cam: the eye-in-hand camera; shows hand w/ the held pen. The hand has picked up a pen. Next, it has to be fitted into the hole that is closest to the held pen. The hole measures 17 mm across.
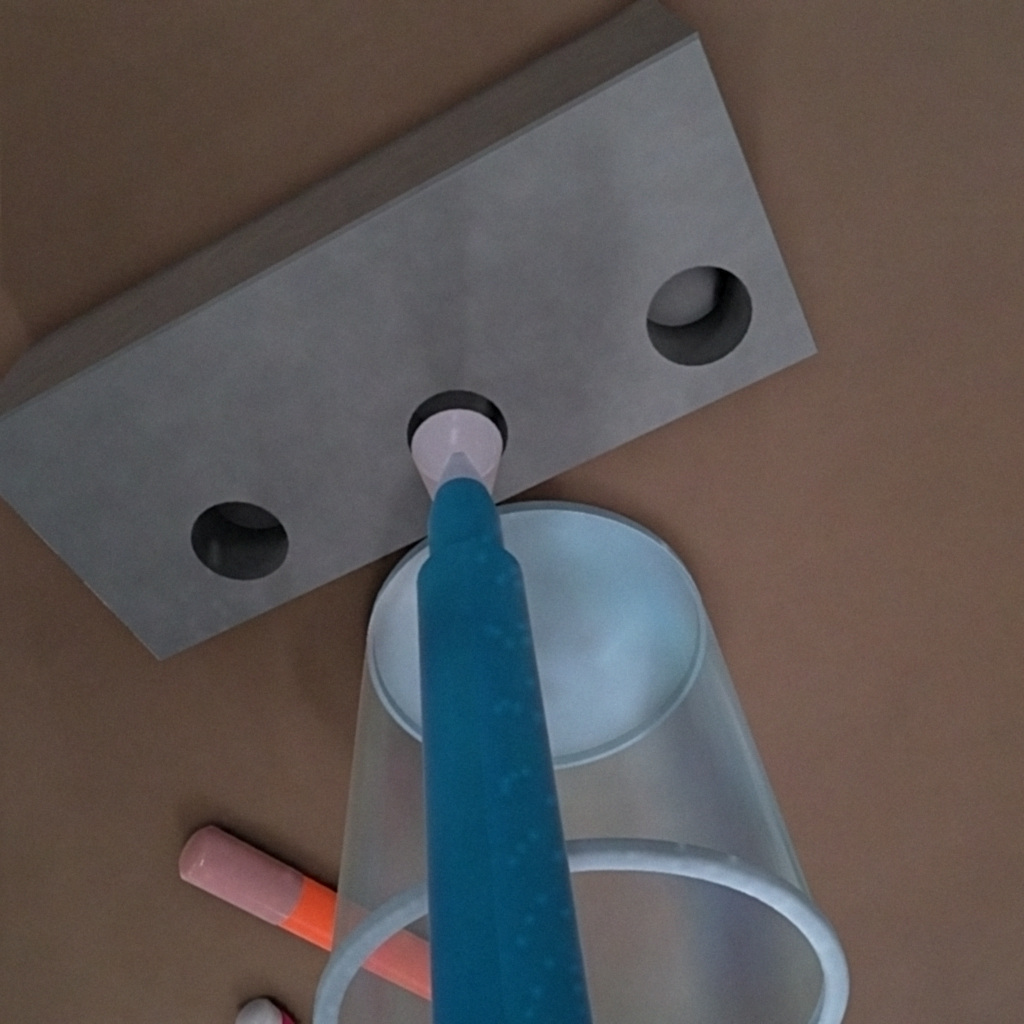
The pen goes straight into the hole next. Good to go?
Not yet. Swing the pen's tail end 2° to the left and 5° toward the viewer, pivoting on its leading end. Then guide it straight in.
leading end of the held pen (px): (456, 441)
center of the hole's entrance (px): (457, 435)
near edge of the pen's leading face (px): (455, 405)
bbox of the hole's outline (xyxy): [407, 390, 507, 478]
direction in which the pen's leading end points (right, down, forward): [-0.10, -0.62, 0.78]
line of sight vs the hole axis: 29°
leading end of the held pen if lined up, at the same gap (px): (457, 442)
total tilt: 6°
